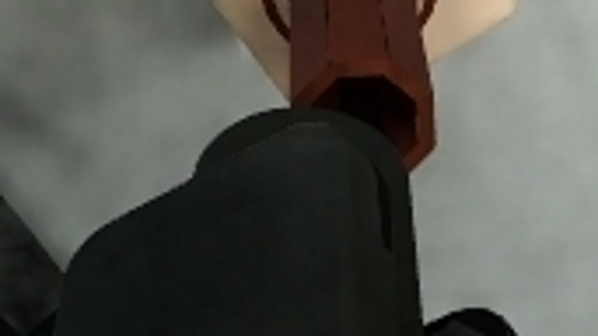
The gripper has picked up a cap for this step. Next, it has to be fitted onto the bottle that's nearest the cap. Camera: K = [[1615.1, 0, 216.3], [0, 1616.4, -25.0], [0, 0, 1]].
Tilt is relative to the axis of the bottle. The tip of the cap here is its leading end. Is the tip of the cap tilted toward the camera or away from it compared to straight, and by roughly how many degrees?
Toward the camera, 12°
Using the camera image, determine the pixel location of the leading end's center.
[300, 189]
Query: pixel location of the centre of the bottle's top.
[363, 125]
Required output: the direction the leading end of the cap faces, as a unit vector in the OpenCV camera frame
[0.04, -0.56, 0.83]
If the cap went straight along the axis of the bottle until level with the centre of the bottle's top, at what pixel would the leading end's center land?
[299, 126]
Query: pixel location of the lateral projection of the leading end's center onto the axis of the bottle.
[369, 189]
